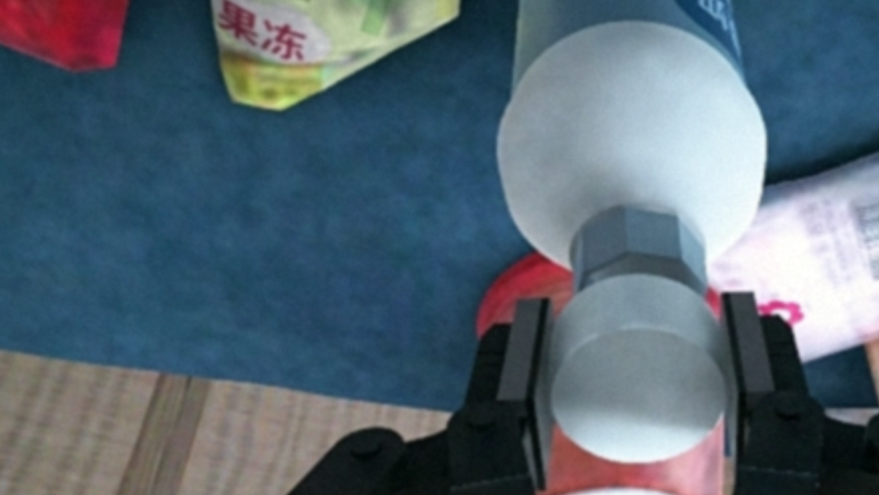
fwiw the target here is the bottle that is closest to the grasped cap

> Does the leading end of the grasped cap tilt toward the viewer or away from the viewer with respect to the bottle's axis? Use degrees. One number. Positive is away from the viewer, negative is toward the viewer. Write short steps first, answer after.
If it were straight, the grasped cap would be seen about 49° from end-on
It's seen about 37° from end-on
Its tail end leans 49 - 37 = 12° toward the viewer, so its leading end points away from the viewer
Answer: 12

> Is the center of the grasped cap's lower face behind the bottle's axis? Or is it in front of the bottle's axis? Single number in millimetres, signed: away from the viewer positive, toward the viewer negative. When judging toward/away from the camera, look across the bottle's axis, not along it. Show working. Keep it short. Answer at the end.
Leading end at [637, 347], bottle at [640, 300]
Gap along the axis ≈ 16.0 mm
Pushed straight on, it lands at [634, 292]
Its miss has a component of 8.4 px toward the viewer
Scale that way ≈ 3.16 px/mm
Offset = 8.4 / 3.16 = 2.7 mm
Answer: -2.7

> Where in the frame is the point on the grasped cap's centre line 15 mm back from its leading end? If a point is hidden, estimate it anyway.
[638, 392]

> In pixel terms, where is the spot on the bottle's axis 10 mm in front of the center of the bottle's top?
[642, 333]

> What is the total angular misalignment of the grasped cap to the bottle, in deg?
12°
